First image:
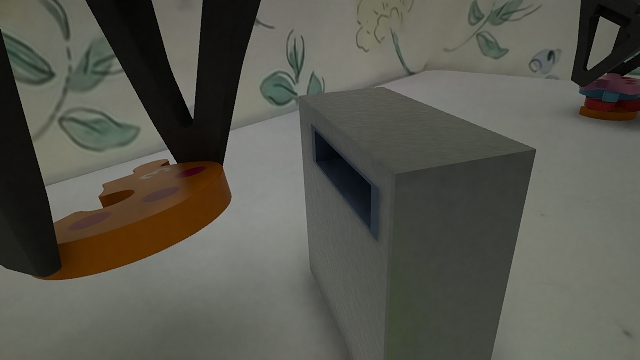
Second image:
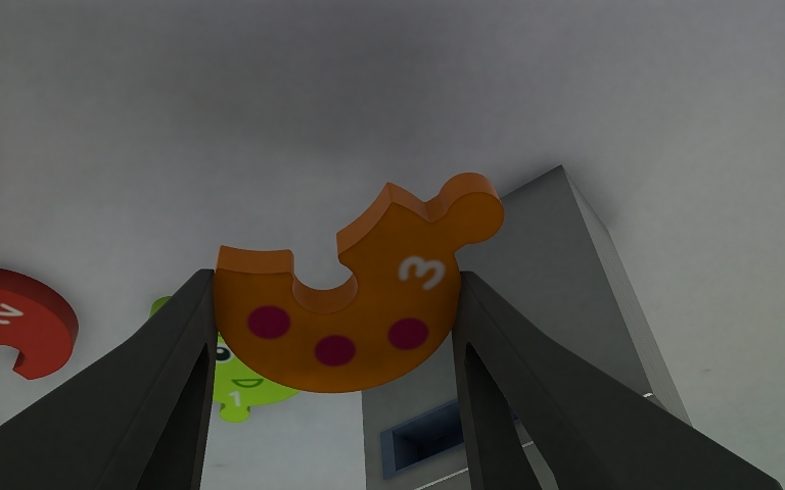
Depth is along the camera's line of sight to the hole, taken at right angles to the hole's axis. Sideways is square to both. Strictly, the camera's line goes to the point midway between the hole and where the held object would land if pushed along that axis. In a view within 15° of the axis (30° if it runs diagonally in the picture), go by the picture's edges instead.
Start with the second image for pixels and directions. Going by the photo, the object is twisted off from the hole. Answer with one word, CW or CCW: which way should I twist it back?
CW

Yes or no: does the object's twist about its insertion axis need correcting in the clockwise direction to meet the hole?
Yes

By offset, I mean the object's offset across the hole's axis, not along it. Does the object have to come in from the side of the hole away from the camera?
No

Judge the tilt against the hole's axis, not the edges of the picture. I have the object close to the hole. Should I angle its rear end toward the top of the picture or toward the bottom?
Bottom

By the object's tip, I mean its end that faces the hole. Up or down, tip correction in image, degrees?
Up 9°

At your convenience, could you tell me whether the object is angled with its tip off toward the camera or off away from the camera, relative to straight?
Toward

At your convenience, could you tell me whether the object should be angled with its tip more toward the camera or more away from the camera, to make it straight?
Away
